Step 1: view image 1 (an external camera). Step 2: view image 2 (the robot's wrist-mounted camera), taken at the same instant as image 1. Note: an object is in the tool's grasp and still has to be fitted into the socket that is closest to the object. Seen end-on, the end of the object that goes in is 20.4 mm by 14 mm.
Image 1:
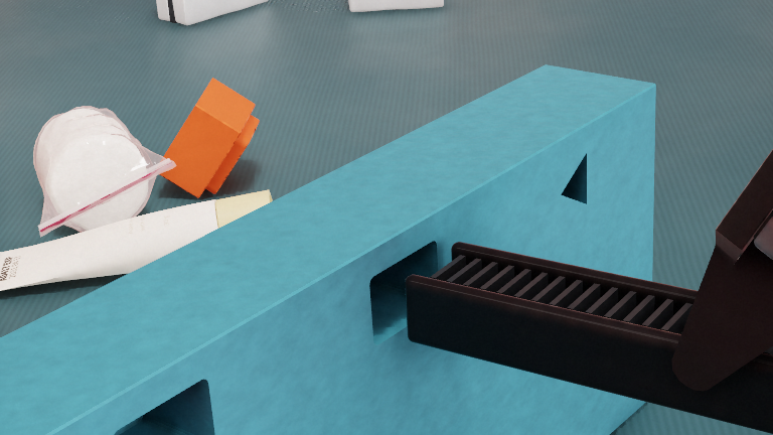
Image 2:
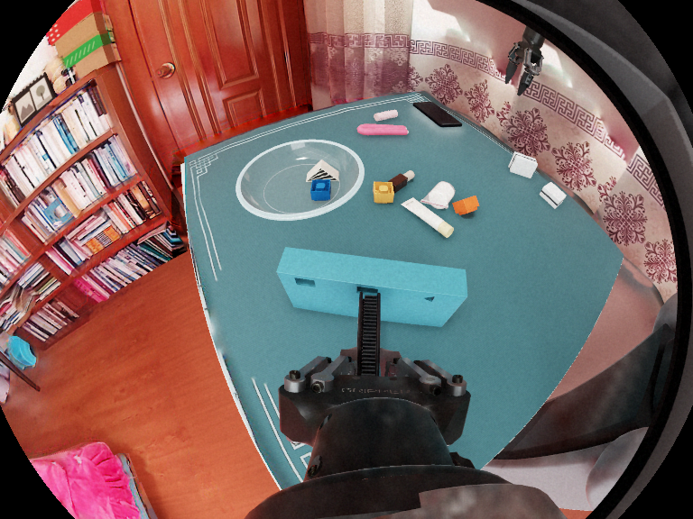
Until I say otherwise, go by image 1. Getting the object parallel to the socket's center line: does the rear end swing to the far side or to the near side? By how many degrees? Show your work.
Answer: Leading end at (431, 289)
50 mm back along its center line: (672, 345)
If it were straight, that would be at (659, 358)
The difference has a component of 9.7 px to the far side
At about 2.36 px/mm, that's 9.7 / 2.36 = 4.1 mm
Its rear end leans asin(4.1 / 50) = 5° that way, so its leading end points to the near side
Final answer: 5° to the near side
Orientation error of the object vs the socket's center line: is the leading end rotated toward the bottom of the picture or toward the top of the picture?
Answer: Down
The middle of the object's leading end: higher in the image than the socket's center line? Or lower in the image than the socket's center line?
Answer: Higher
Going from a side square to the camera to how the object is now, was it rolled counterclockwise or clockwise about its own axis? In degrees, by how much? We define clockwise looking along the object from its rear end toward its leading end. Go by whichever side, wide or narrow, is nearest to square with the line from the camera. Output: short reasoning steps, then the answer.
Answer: Across its leading end, its midline runs from (429, 257) to (432, 321)
Square to the camera, that would run from (439, 254) to (423, 324)
So it's rolled about 29° counterclockwise
Final answer: 29° counterclockwise
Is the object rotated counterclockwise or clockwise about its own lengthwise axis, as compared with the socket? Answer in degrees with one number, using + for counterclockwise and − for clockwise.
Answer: -1
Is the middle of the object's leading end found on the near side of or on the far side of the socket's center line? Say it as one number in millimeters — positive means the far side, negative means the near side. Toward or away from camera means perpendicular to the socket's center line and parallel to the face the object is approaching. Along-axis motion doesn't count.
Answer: 2.4
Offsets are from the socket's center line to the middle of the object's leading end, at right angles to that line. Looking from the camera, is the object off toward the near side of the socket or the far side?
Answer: Far side
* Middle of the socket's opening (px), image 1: (405, 292)
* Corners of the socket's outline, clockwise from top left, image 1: (369, 279), (436, 238), (439, 304), (374, 347)
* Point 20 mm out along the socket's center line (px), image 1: (489, 318)
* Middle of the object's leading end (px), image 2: (369, 295)
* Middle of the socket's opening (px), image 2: (367, 291)
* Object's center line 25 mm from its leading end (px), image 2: (369, 318)
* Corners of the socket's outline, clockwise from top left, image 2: (356, 286), (378, 289), (377, 295), (356, 293)
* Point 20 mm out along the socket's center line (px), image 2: (364, 309)
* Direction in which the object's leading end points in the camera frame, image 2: [0.07, -0.83, 0.56]
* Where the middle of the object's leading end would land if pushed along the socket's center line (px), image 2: (370, 291)
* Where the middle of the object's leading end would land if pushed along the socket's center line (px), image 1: (415, 285)
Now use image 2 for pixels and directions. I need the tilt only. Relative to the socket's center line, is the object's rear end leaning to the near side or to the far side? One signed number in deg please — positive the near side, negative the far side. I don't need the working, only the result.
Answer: 0
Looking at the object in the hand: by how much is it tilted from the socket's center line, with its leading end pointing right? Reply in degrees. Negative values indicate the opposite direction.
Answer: -6
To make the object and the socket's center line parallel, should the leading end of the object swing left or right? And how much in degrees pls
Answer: 6° right
